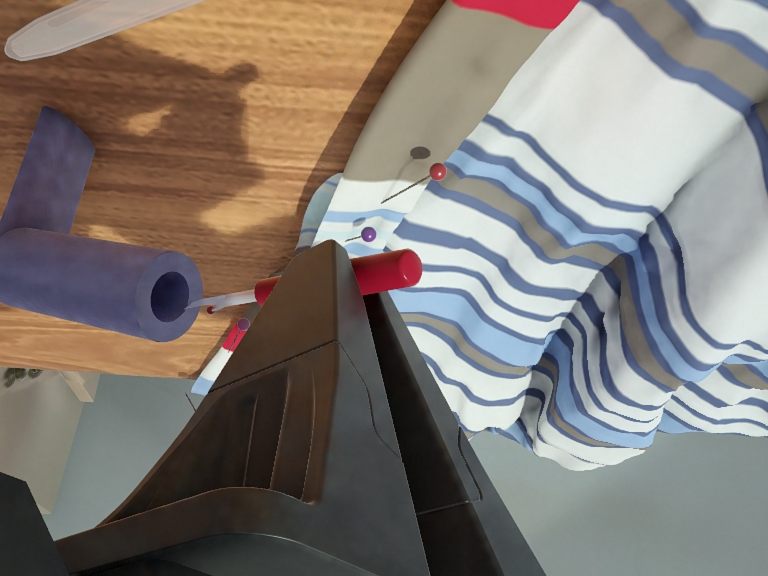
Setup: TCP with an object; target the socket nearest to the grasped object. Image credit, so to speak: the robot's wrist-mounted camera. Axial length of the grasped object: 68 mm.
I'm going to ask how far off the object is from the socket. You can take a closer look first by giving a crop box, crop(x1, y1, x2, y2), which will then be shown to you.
crop(130, 210, 290, 370)
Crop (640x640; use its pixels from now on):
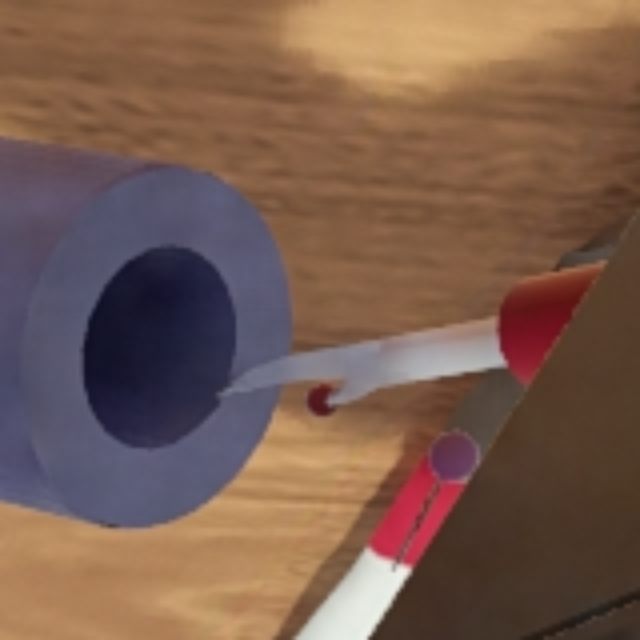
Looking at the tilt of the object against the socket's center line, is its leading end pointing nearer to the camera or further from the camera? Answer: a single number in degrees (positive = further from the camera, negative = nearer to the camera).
13
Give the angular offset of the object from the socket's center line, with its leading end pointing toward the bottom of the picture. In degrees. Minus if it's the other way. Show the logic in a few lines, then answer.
Leading end at [214, 390]
20 mm back along its center line: [434, 350]
If it were straight, that would be at [480, 445]
The difference has a component of 83.5 px toward the top of the picture
At about 18.52 px/mm, that's 83.5 / 18.52 = 4.5 mm
Its rear end leans asin(4.5 / 20) = 13° that way, so its leading end points toward the bottom of the picture
=> 13
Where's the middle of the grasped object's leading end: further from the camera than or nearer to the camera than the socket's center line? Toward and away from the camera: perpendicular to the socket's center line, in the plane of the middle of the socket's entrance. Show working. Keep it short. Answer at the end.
Leading end at [214, 390], socket at [162, 348]
Gap along the axis ≈ 0.7 mm
Pushed straight in, it lands at [205, 389]
Its miss has a component of 50.6 px further from the camera
Scale that way ≈ 12.61 px/mm
Offset = 50.6 / 12.61 = 4.0 mm
=> Further
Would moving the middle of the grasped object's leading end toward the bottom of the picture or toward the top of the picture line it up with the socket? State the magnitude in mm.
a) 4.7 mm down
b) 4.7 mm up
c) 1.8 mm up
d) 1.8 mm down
c
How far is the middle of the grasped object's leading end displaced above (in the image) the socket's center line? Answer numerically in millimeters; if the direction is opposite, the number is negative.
-1.8
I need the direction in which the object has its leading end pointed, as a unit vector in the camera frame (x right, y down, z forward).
[-0.75, 0.12, 0.65]
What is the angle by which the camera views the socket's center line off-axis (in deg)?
45
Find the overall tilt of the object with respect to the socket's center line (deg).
18
